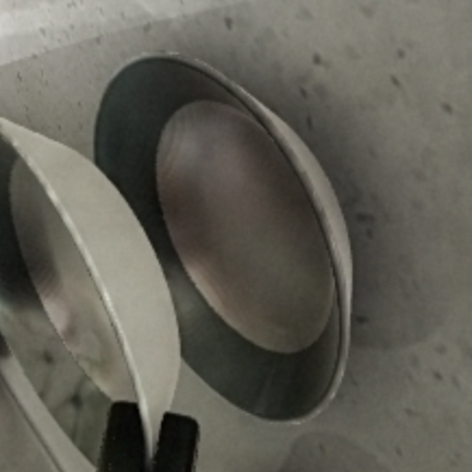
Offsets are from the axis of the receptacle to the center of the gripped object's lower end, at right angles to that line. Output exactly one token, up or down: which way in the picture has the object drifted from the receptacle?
up
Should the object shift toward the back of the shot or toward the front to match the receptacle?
Toward the front
